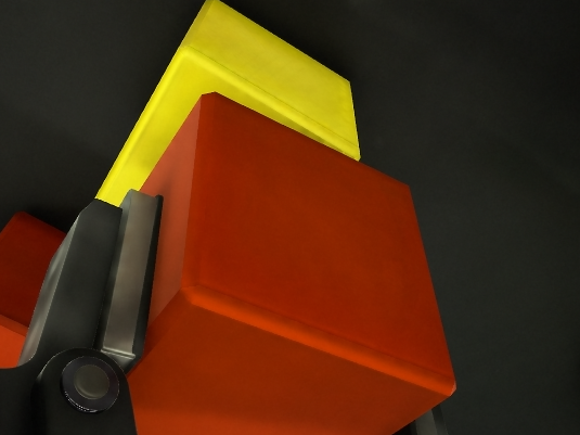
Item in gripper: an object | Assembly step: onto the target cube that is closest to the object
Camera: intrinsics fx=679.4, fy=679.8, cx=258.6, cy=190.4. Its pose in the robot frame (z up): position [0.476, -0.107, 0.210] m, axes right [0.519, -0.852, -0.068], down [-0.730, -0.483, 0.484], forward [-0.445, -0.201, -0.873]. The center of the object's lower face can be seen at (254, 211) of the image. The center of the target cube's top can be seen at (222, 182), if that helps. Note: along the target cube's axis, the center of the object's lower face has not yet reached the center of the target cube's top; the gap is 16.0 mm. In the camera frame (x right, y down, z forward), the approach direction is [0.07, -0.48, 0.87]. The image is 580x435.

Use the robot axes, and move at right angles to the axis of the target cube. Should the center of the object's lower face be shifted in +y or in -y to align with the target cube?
+y

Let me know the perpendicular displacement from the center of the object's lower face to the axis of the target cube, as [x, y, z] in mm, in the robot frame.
[-6.0, 6.7, 0.0]

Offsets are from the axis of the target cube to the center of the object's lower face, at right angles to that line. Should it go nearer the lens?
No

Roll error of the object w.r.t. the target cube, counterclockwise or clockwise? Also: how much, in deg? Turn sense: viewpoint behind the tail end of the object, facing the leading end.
0 degrees

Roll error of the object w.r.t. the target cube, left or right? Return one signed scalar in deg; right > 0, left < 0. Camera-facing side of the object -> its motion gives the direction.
0

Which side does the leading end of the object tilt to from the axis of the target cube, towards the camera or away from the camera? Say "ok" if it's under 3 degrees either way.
Towards

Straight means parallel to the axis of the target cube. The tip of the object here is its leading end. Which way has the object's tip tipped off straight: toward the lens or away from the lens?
Toward the lens, by 13°.

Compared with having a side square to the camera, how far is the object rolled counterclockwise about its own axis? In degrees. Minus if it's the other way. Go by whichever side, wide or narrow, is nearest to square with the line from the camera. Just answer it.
-30

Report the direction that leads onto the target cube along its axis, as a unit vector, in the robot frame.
[0.00, 0.00, -1.00]

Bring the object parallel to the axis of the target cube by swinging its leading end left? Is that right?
No

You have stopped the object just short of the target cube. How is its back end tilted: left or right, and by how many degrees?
Right, 6°

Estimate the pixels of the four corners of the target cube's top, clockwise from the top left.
(181, 48), (362, 157), (256, 293), (92, 205)

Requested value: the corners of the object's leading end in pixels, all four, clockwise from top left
(207, 83), (412, 183), (288, 305), (107, 237)

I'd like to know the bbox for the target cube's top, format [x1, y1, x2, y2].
[92, 48, 362, 293]

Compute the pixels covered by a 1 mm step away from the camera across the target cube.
3.6

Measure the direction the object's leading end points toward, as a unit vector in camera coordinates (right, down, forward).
[0.00, -0.68, 0.73]

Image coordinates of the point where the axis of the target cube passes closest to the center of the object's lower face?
(214, 216)

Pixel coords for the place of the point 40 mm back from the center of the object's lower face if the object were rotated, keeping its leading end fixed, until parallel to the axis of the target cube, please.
(236, 331)

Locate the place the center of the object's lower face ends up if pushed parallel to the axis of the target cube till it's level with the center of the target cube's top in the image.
(259, 177)

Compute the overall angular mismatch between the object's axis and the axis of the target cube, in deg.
15 degrees
